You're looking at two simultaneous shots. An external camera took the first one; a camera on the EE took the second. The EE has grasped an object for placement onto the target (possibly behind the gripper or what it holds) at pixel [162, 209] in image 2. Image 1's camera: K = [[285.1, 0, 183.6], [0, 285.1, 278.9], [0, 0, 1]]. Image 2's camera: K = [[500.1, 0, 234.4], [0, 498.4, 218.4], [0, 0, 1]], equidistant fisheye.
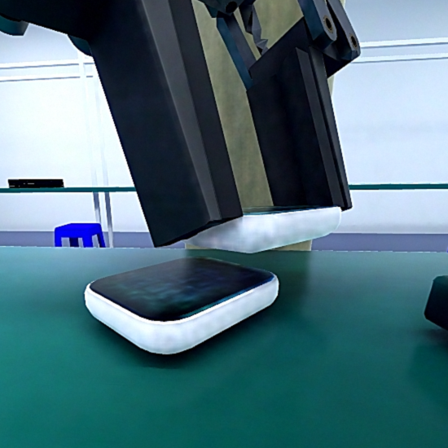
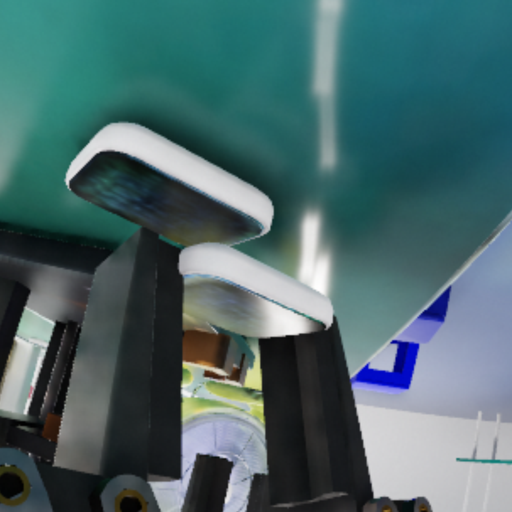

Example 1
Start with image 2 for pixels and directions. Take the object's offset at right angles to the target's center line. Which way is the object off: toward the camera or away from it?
Away from the camera, 16 mm.

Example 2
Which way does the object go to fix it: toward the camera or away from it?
Toward the camera, 16 mm.

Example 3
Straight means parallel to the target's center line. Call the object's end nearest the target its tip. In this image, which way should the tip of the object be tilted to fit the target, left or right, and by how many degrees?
Right, 2 degrees

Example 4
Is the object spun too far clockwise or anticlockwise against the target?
clockwise

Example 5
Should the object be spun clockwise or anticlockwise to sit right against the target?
anticlockwise

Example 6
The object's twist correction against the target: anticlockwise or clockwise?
The twist correction is anticlockwise.

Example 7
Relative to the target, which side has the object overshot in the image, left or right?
Right

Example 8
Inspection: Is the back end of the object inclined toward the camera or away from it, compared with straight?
The back end is inclined 3° toward the camera.
